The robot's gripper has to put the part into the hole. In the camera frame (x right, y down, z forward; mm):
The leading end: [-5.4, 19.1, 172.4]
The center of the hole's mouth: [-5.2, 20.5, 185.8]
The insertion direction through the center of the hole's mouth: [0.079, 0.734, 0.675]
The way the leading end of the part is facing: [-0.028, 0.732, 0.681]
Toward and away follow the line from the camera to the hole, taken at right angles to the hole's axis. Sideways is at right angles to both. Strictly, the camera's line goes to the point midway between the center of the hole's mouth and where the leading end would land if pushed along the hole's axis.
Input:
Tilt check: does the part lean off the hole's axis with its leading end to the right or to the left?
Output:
left

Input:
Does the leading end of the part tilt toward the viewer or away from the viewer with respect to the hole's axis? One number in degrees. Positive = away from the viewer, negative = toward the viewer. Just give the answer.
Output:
1.2

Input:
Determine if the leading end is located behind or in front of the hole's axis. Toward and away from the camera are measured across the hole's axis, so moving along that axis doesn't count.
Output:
in front
